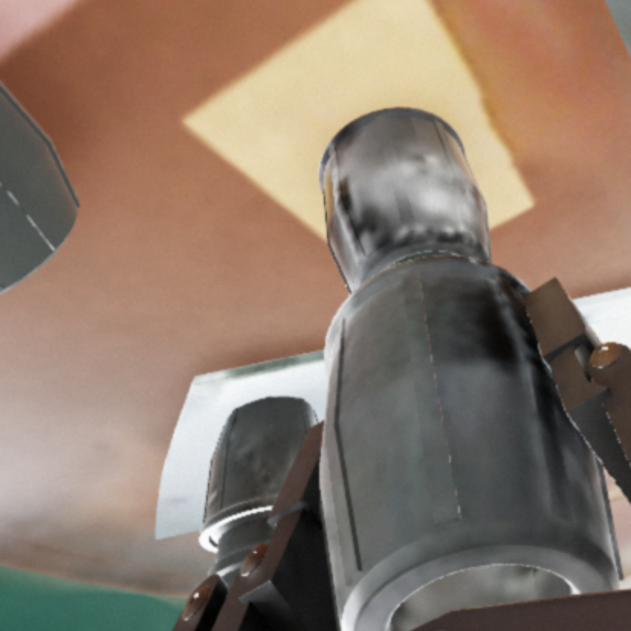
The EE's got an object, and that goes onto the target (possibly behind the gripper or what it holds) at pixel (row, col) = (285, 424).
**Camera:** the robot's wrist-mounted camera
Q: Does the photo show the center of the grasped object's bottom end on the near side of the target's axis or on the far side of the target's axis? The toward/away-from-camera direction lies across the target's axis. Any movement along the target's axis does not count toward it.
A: near side
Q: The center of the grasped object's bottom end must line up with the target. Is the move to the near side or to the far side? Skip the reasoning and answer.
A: far side
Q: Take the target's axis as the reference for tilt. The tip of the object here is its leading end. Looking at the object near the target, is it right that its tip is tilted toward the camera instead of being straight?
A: No
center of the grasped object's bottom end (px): (438, 350)
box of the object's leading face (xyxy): [325, 254, 548, 432]
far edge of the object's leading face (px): (457, 429)
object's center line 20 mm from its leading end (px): (453, 436)
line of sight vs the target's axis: 54°
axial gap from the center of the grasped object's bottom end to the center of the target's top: 19.6 mm
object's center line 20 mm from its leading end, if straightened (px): (465, 454)
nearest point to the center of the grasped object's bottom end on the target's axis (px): (443, 359)
